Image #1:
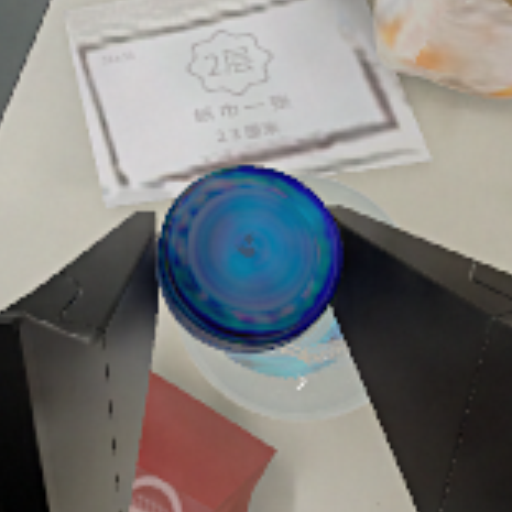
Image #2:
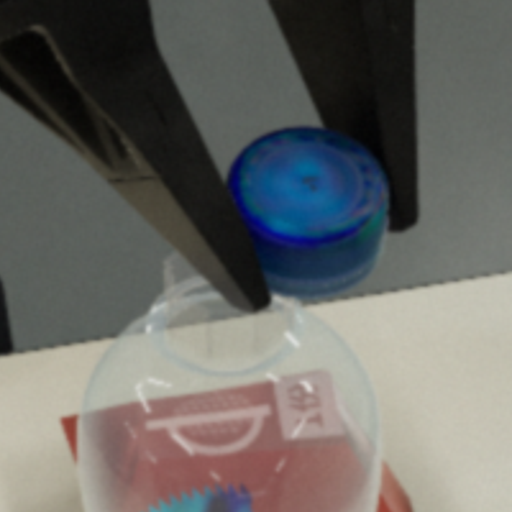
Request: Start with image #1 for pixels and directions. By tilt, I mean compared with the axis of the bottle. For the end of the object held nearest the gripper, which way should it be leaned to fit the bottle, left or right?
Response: left

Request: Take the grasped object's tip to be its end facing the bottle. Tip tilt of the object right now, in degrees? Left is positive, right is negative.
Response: +6°

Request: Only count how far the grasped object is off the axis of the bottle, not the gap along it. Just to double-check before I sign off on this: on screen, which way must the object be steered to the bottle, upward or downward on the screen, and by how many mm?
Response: Downward, 5.3 mm

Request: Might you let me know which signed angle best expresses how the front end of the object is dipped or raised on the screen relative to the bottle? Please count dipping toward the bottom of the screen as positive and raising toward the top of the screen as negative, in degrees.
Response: +12°

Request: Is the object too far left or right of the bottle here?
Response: left
